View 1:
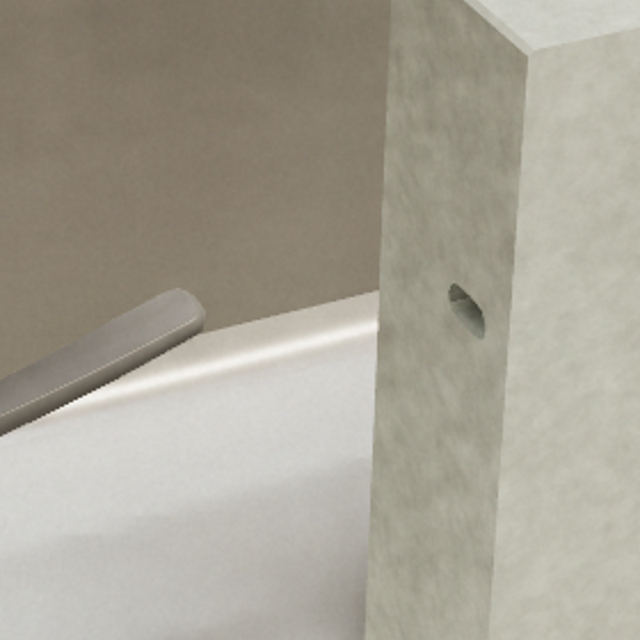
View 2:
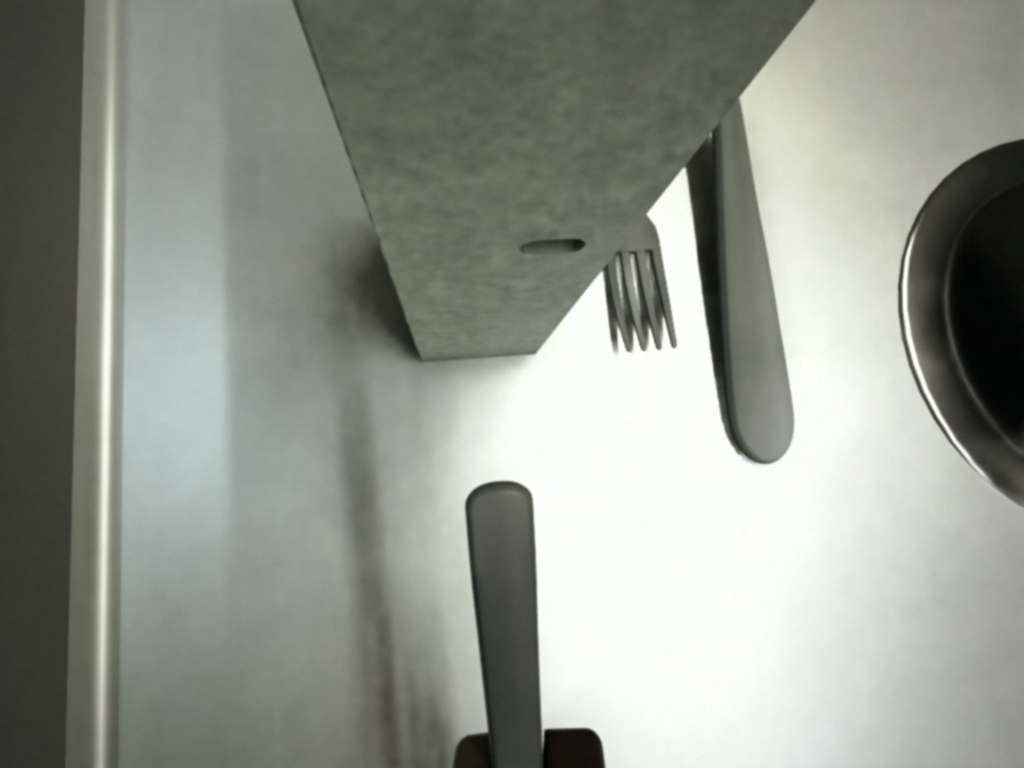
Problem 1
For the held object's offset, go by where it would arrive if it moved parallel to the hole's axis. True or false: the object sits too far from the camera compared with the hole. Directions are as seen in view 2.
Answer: False
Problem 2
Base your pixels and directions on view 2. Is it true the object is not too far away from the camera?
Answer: Yes
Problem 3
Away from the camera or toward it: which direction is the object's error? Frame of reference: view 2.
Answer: Toward the camera.
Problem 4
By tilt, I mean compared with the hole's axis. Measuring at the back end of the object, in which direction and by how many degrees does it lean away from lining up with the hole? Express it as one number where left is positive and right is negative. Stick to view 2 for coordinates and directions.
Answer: +3°
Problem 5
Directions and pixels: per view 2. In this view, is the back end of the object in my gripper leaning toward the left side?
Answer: Yes
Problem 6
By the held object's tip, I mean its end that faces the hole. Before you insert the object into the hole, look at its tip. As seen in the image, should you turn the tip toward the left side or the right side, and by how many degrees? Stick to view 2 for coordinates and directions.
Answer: The left side, 3 degrees
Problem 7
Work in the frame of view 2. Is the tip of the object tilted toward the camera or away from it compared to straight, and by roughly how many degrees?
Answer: Toward the camera, 17°
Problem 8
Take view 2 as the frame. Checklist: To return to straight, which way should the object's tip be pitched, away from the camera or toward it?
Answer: The tip should be pitched 17° away from the camera.
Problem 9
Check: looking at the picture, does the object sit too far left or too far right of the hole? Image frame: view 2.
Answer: Too far left
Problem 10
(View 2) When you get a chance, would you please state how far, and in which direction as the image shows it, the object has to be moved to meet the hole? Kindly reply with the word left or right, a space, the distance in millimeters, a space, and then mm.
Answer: right 8 mm
